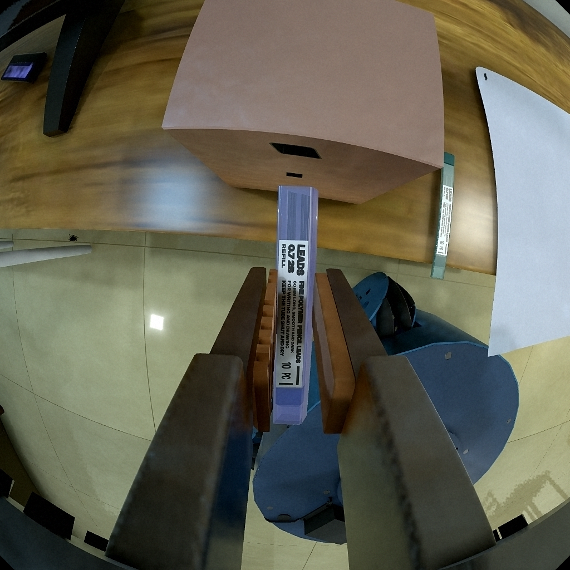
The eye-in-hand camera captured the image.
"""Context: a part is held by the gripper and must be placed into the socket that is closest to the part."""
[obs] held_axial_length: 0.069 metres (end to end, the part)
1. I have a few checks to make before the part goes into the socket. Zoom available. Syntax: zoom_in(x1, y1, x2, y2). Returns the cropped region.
zoom_in(170, 110, 430, 370)
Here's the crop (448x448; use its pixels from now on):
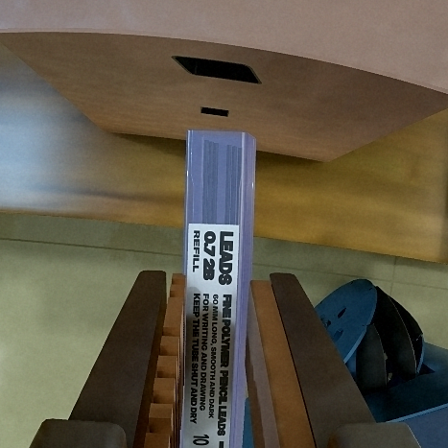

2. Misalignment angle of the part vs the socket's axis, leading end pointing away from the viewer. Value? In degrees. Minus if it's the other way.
1

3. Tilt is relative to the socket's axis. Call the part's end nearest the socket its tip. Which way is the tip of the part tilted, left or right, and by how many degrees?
Left, 6 degrees

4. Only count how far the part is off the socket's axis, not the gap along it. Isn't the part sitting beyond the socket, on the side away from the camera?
No

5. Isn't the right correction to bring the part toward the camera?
No

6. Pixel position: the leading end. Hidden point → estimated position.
[222, 133]

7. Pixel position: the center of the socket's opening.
[218, 69]

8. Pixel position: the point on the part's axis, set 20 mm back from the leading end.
[218, 265]

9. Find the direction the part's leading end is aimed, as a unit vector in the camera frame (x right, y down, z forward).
[0.03, -0.99, -0.16]

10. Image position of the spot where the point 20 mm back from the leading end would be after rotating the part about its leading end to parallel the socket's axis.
[204, 263]

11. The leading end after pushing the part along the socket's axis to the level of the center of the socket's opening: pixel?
[231, 67]
